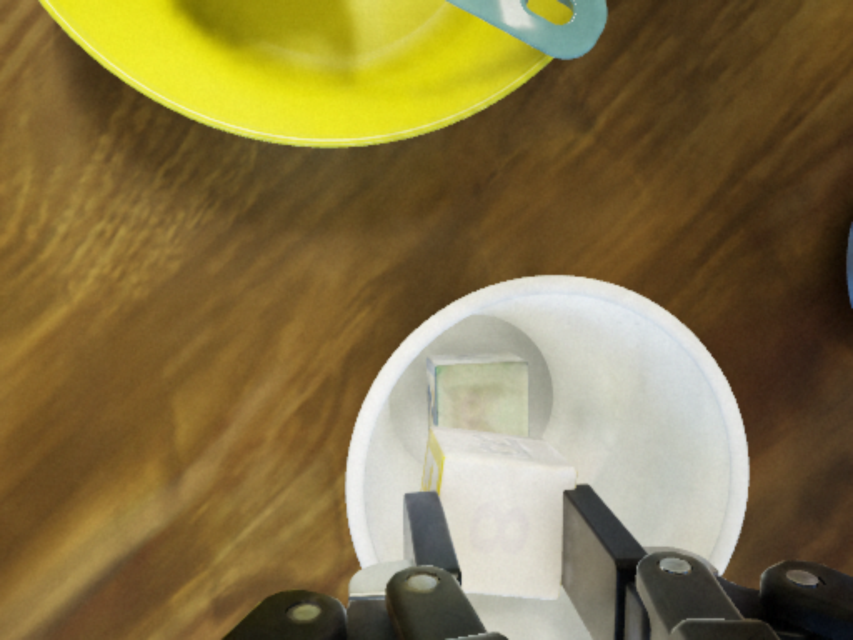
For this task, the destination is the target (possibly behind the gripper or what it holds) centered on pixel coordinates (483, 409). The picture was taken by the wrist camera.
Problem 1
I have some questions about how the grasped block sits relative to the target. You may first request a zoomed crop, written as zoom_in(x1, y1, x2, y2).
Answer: zoom_in(300, 270, 650, 620)
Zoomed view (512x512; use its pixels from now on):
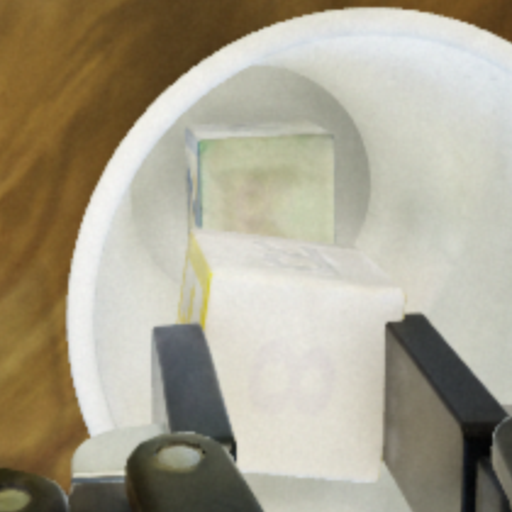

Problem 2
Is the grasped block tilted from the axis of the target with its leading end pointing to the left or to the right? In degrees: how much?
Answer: 0°

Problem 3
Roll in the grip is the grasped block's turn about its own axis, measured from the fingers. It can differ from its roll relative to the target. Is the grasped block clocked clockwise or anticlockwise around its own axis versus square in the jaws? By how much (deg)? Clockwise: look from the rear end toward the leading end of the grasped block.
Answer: Clockwise, 9°

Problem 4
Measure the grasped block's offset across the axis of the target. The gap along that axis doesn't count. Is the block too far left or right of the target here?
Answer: left

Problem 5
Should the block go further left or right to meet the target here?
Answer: right

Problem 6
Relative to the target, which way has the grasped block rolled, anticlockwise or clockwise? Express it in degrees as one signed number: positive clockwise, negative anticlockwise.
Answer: +9

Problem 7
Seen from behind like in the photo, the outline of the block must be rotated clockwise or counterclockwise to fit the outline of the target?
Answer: counterclockwise

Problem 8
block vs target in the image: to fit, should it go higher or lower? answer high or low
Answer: high

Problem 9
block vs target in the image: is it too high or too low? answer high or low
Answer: low

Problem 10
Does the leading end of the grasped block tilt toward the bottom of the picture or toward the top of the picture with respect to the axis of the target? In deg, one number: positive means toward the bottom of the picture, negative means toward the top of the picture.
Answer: -1

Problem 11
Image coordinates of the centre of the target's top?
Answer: (268, 204)

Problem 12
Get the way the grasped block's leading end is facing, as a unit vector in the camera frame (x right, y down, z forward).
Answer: [-0.10, -0.09, 0.99]

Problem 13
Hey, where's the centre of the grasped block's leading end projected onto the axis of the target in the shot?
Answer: (323, 263)

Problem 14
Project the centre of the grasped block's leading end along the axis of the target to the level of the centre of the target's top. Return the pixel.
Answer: (220, 248)

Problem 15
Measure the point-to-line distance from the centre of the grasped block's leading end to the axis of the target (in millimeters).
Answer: 14 mm
